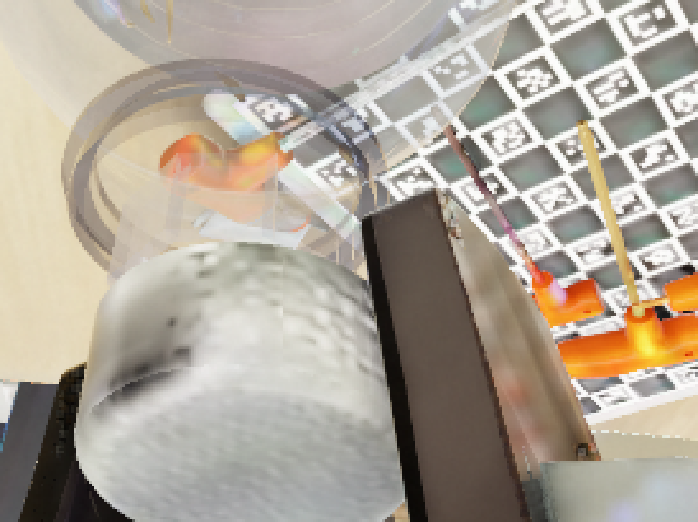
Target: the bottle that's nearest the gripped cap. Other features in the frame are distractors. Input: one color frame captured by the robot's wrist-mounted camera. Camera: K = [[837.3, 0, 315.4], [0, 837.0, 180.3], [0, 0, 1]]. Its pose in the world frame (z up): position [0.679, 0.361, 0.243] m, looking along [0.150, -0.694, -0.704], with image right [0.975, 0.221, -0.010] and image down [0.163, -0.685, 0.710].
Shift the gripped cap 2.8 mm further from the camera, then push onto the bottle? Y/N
No. That move goes the wrong way. Swing the gripped cap's rear end 4° further from the camera, pivoting on its leading end. Move the gripped cap 2.8 mm nearer to the camera. Then push it straight on.

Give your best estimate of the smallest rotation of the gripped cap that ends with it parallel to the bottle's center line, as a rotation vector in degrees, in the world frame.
[4, 1, 0]

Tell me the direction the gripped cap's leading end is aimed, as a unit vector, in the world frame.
[0.01, -0.07, -1.00]

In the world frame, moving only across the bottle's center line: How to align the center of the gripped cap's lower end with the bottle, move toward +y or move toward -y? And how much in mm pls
+y, 2.6 mm

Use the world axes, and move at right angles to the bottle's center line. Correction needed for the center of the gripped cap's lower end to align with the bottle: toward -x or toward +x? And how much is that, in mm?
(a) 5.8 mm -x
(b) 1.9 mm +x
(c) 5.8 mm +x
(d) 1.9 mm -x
d

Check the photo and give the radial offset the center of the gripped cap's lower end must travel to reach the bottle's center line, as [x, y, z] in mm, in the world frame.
[-1.9, 2.6, 0.0]

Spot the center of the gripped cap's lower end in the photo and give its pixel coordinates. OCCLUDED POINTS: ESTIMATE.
(252, 350)

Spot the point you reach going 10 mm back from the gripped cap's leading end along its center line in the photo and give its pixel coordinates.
(243, 458)

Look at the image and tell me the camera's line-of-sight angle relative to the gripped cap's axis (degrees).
53°

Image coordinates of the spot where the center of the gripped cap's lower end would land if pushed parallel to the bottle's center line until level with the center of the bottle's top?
(253, 327)

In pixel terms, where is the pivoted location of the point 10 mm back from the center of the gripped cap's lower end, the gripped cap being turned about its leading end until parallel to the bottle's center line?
(243, 463)
